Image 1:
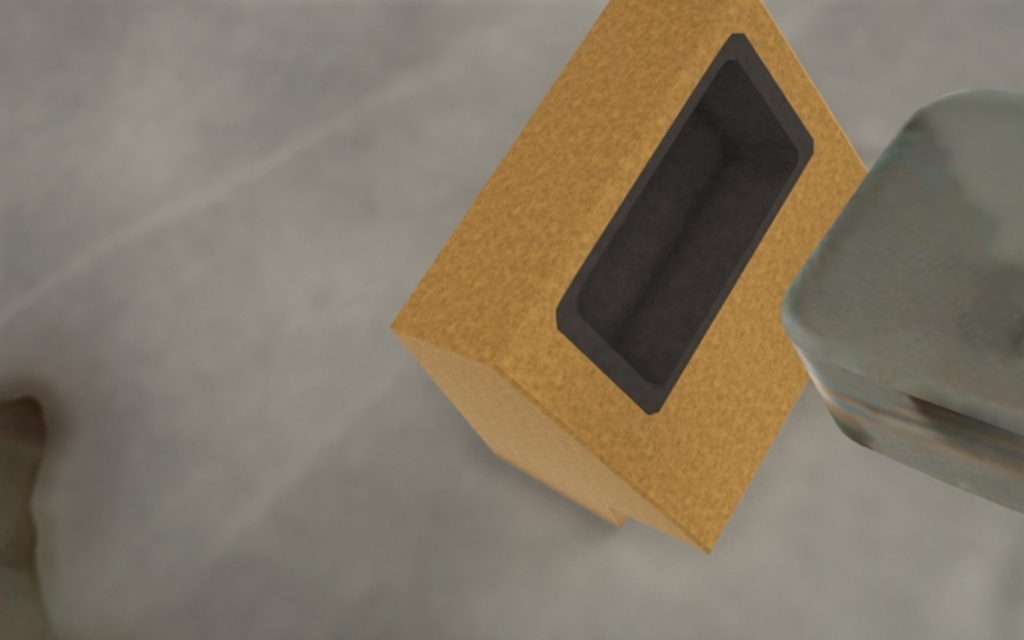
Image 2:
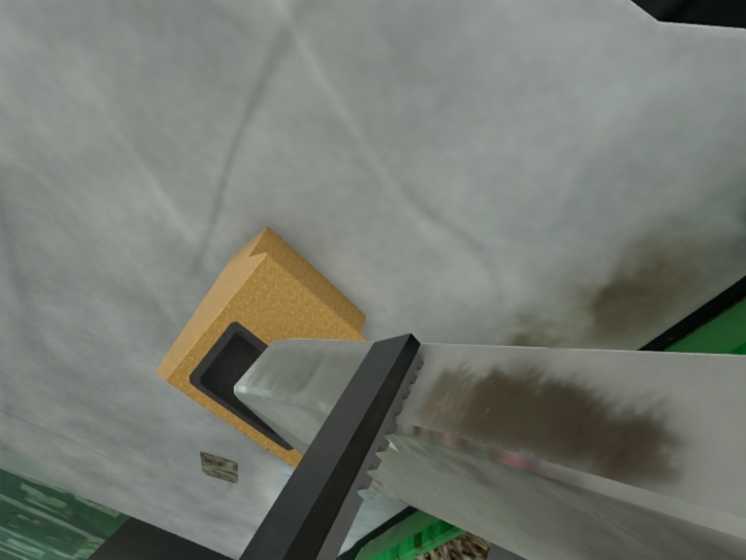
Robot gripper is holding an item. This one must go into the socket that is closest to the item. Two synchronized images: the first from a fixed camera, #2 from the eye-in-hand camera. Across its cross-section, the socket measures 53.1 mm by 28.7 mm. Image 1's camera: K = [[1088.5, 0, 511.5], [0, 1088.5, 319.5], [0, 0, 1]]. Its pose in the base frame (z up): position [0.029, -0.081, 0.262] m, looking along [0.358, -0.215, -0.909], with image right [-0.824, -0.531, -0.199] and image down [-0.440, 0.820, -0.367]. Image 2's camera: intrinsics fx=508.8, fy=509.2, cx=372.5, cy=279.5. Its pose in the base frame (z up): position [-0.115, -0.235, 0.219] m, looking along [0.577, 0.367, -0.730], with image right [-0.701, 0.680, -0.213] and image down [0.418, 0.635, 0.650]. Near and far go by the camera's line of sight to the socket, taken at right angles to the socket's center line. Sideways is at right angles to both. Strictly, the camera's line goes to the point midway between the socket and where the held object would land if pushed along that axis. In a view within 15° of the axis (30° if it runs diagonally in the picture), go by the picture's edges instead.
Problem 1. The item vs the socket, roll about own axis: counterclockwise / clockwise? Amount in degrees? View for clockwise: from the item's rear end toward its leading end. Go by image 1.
5.7 degrees clockwise
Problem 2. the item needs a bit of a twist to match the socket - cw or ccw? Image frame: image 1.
ccw
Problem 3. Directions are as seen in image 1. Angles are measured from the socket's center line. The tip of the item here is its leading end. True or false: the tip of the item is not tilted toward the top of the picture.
False
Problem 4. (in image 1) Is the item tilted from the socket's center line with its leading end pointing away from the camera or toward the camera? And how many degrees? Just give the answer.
3.0 degrees toward
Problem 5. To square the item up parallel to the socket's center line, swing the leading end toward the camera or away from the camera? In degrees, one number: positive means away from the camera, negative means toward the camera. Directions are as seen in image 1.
3.0
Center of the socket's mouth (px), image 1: (694, 225)
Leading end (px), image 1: (868, 254)
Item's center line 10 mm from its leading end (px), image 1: (930, 268)
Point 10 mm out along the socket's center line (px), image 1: (739, 233)
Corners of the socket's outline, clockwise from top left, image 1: (731, 50), (802, 156), (659, 394), (569, 305)
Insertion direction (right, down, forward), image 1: [-0.61, -0.20, 0.76]
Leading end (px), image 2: (289, 400)
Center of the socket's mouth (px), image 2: (263, 388)
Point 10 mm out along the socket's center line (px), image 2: (270, 391)
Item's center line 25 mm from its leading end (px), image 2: (318, 409)
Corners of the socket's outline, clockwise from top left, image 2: (238, 328), (321, 393), (287, 445), (196, 381)
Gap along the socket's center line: 34.8 mm
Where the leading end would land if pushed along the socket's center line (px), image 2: (262, 388)
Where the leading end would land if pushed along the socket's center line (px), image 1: (694, 223)
